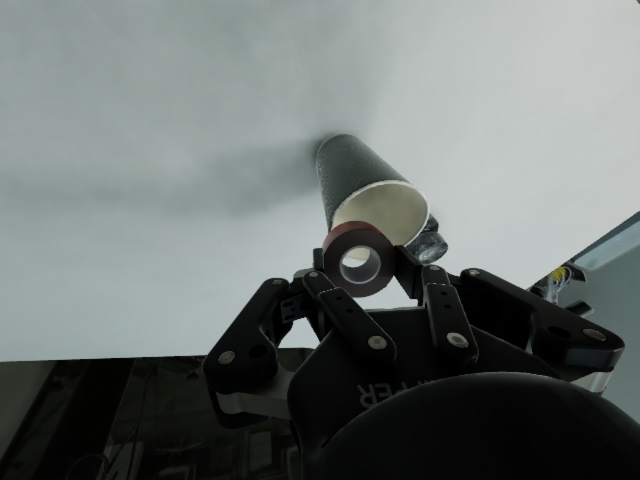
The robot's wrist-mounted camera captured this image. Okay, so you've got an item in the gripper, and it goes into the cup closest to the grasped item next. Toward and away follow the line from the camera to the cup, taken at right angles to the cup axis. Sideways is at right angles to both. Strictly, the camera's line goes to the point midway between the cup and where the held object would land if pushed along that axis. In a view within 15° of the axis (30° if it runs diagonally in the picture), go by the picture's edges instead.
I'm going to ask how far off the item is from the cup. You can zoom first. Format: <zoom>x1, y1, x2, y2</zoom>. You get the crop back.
<zoom>230, 110, 480, 360</zoom>
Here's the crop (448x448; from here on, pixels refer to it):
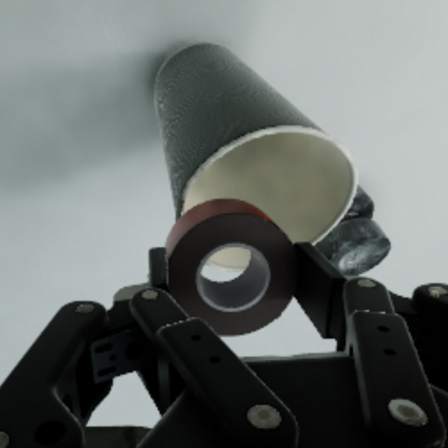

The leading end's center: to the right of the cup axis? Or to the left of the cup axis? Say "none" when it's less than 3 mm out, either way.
Left

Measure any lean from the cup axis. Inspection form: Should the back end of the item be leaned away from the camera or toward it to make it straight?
The back end should be leaned 27° away from the camera.
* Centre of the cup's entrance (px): (266, 208)
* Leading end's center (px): (222, 255)
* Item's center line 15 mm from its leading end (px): (228, 268)
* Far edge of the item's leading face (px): (248, 302)
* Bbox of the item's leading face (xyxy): [163, 198, 280, 308]
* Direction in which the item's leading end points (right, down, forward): [-0.03, -0.30, 0.95]
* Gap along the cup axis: 18.0 mm
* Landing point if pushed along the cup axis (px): (211, 229)
